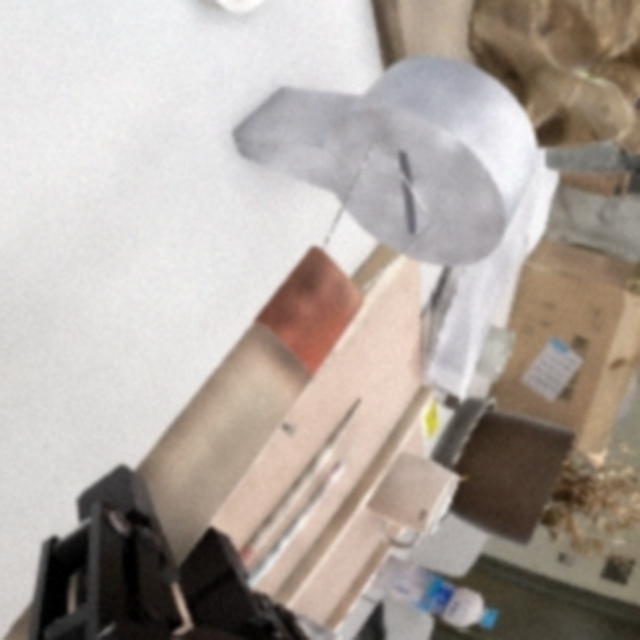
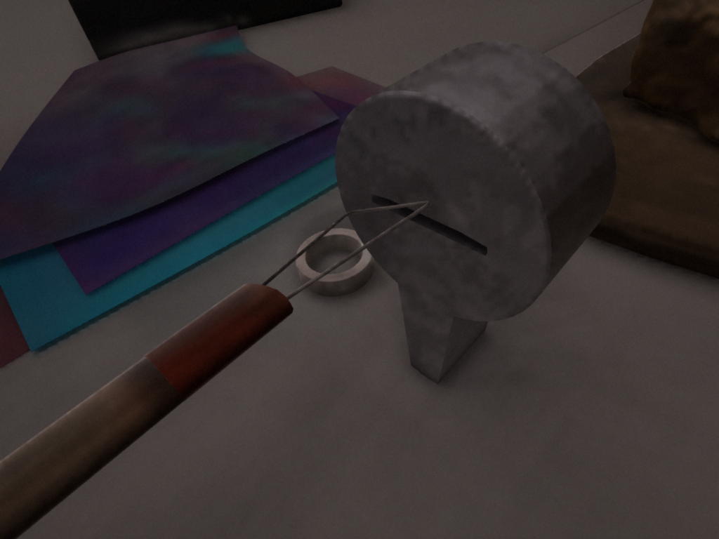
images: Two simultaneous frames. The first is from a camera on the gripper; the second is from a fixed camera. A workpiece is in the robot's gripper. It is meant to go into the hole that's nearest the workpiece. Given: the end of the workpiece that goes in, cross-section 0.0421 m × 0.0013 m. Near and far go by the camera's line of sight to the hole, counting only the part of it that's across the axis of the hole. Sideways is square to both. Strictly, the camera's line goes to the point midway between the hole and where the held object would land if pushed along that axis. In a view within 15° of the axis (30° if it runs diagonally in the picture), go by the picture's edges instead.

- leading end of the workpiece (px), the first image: [407, 180]
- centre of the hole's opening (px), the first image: [408, 195]
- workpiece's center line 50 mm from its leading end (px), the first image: [337, 278]
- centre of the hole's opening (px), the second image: [424, 221]
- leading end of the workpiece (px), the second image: [386, 207]
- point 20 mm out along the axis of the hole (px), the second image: [382, 256]
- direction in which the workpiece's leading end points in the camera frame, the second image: [0.67, -0.57, 0.47]
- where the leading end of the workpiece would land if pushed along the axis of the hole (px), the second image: [394, 201]
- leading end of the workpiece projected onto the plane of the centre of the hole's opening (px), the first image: [411, 174]

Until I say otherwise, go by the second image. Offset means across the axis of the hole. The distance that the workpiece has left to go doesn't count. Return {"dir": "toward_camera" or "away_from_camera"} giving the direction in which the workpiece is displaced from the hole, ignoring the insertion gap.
{"dir": "away_from_camera"}

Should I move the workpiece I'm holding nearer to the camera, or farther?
I should move it nearer.

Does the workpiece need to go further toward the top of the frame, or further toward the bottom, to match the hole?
Further toward the bottom

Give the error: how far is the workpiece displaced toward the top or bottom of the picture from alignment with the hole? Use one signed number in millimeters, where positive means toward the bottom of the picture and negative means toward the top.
-11 mm

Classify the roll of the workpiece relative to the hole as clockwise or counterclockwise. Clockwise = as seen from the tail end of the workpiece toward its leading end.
counterclockwise

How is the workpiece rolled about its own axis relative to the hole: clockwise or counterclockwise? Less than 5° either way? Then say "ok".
counterclockwise

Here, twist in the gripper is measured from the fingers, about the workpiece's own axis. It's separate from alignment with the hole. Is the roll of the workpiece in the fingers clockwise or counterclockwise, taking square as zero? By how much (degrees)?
counterclockwise, 7.2°

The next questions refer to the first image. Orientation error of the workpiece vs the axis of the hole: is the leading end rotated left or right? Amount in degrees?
left, 0.5°
